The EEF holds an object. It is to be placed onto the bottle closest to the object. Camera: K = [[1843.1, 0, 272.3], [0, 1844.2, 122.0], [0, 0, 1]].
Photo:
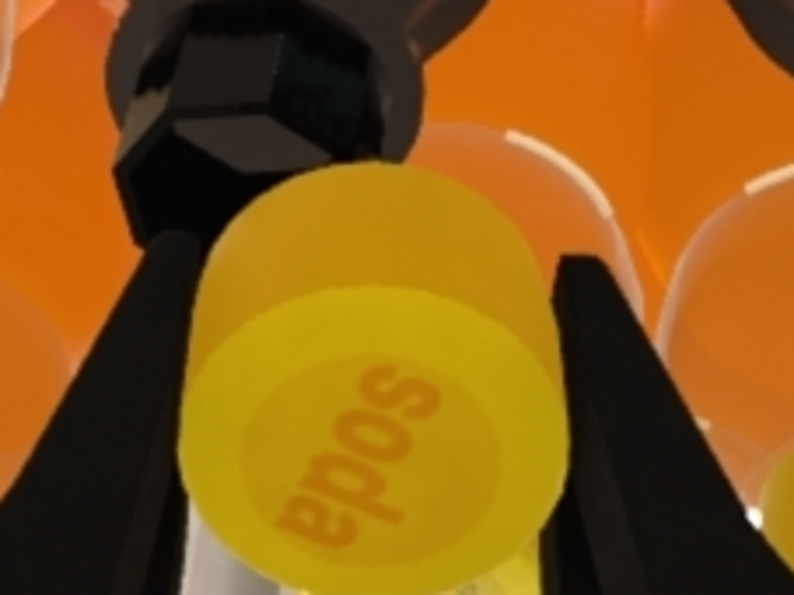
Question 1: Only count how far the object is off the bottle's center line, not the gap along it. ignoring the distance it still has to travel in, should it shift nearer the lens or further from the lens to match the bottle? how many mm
further from the lens, 4.1 mm
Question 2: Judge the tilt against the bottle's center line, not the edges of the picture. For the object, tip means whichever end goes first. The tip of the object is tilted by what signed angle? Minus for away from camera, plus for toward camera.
-12.9°
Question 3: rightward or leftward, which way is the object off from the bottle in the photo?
rightward
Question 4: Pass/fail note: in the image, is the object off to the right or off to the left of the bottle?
Off to the right
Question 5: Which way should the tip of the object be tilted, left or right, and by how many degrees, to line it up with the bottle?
Right, 3.2 degrees
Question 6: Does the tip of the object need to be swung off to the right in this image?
Yes.
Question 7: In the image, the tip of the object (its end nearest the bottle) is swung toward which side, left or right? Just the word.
left
